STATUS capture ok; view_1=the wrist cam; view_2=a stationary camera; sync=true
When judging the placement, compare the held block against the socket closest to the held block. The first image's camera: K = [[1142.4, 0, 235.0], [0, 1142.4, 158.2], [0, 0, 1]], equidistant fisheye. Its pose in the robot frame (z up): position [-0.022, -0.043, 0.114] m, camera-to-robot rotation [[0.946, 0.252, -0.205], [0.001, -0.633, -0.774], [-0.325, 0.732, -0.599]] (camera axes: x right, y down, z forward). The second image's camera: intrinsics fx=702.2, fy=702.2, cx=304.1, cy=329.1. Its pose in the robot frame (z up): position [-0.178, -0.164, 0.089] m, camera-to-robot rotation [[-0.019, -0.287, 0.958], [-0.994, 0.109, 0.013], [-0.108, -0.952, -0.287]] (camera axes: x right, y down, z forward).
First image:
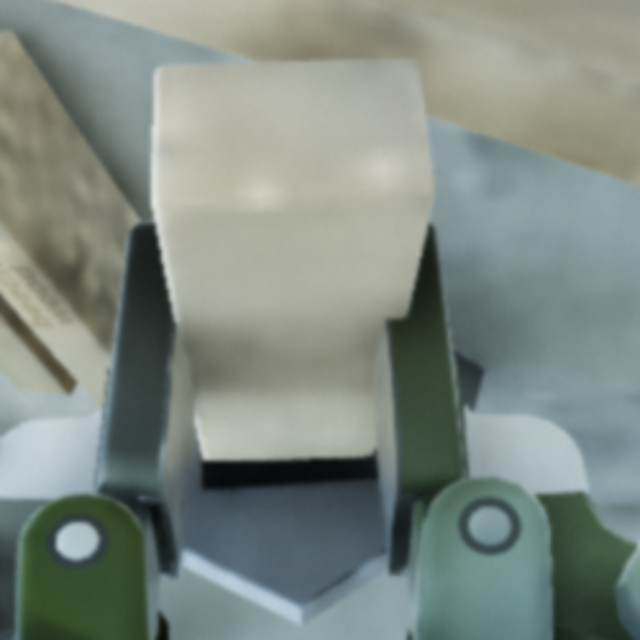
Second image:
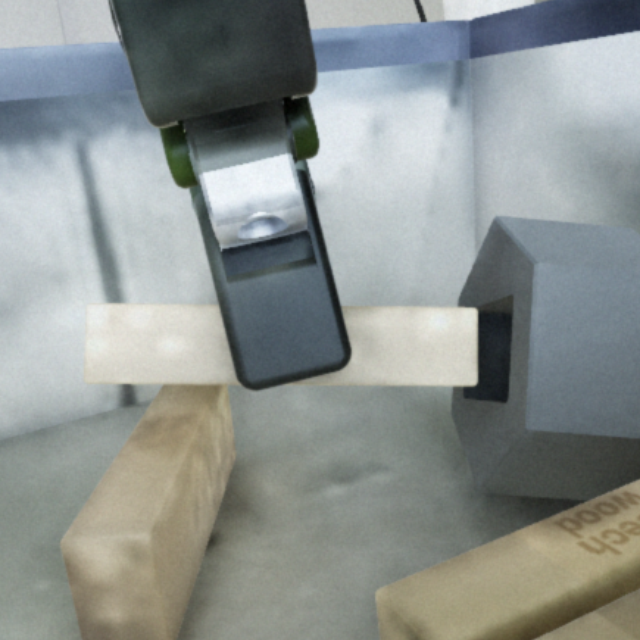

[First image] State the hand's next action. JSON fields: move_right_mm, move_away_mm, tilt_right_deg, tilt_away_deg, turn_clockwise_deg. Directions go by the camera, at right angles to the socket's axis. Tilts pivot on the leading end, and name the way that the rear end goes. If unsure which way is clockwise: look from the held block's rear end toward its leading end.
{"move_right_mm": 0.3, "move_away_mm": 0.4, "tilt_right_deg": 0, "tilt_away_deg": -4, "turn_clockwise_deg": -2}
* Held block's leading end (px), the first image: [286, 412]
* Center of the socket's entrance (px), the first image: [289, 418]
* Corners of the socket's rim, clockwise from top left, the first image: [186, 361], [383, 347], [395, 477], [190, 490]
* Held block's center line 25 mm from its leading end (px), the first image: [283, 347]
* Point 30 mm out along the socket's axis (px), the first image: [284, 356]
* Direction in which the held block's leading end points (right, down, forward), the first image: [0.06, 0.53, 0.85]
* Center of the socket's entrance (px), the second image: [485, 351]
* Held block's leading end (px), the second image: [461, 347]
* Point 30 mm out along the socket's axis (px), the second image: [343, 339]
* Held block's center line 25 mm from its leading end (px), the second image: [341, 345]
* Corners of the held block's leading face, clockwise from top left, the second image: [446, 315], [479, 307], [478, 386], [446, 381]
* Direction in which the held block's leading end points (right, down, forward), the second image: [1.00, 0.02, 0.04]
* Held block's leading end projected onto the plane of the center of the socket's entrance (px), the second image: [486, 349]
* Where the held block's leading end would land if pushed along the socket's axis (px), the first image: [287, 421]
